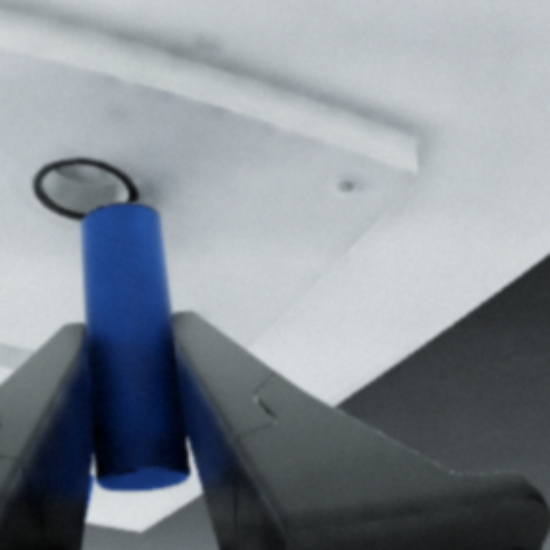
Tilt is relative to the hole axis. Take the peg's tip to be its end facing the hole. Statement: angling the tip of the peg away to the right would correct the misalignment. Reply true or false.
true
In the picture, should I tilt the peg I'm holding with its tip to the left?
No
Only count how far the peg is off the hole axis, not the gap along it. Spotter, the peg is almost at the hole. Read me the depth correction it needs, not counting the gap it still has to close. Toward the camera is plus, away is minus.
-1.7 mm
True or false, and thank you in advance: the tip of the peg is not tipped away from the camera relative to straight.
True
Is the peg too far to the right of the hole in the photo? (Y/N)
Y
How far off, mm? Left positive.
-7.6 mm
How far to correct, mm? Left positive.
7.6 mm
